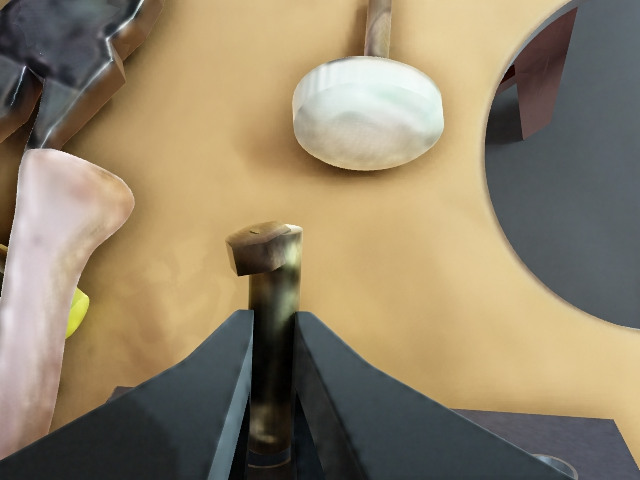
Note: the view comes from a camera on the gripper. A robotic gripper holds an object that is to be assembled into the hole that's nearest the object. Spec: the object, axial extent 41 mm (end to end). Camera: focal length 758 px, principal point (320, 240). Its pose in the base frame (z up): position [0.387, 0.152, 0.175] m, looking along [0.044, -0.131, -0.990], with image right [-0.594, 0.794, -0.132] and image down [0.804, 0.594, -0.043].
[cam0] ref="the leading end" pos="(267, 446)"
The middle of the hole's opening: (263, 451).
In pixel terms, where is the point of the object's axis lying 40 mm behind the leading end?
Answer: (272, 229)
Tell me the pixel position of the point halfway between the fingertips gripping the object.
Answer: (272, 342)
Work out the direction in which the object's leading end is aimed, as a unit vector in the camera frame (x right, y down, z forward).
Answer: [-0.04, 0.96, 0.27]
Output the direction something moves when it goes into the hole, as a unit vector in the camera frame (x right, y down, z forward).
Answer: [-0.03, 0.94, 0.34]
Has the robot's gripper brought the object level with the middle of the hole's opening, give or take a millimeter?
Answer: Yes
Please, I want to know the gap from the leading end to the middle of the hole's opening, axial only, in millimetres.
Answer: 1.0 mm
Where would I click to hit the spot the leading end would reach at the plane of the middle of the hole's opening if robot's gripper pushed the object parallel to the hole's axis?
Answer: (267, 451)
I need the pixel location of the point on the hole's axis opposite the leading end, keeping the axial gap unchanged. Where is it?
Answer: (263, 446)
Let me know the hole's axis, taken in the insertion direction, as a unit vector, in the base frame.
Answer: [0.79, 0.49, -0.38]
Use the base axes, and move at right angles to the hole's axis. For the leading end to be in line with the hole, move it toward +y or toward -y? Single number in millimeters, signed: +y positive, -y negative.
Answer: -0.6
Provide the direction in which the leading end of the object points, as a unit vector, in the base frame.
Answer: [0.81, 0.51, -0.30]
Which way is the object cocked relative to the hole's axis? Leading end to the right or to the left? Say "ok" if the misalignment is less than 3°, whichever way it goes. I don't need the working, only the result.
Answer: ok
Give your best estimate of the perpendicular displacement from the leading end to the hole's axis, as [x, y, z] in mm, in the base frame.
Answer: [0.4, -0.6, 0.1]
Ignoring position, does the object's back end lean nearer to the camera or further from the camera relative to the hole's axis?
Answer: Further
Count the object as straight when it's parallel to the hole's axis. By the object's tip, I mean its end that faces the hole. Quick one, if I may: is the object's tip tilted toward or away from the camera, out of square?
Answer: Toward
